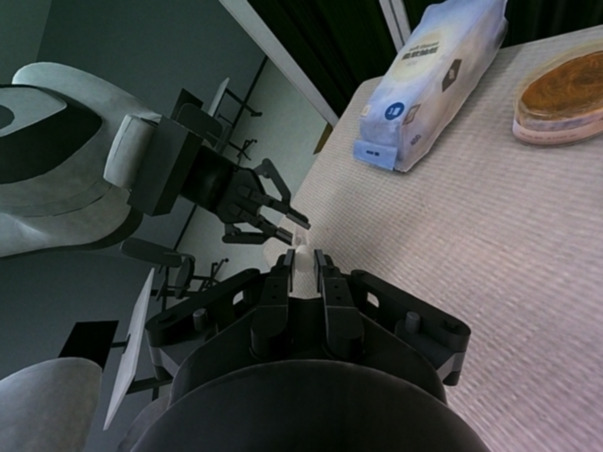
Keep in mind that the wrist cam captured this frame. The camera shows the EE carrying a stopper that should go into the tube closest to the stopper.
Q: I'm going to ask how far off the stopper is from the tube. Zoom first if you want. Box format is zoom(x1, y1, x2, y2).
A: zoom(260, 200, 360, 300)
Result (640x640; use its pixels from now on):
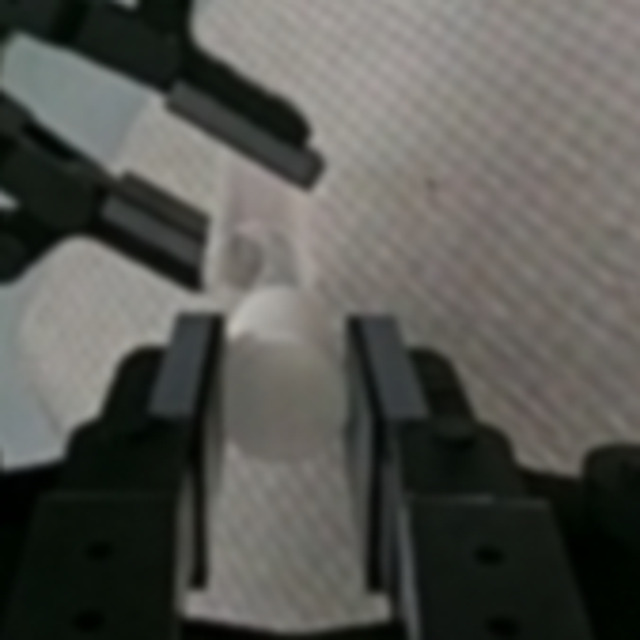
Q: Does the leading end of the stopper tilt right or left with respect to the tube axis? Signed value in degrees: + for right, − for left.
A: 1.1
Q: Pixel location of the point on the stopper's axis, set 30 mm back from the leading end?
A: (282, 402)
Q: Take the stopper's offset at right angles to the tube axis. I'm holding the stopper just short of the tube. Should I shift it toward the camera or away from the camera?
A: I should shift it toward the camera.
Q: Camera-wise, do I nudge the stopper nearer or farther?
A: nearer
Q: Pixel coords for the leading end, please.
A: (281, 331)
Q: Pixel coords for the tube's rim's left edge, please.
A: (209, 278)
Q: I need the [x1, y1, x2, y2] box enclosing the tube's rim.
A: [209, 229, 308, 323]
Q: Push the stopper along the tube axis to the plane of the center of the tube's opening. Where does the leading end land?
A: (279, 299)
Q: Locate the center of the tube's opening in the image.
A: (259, 276)
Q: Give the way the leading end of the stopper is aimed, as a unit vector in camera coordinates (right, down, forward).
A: [0.01, -0.18, 0.98]
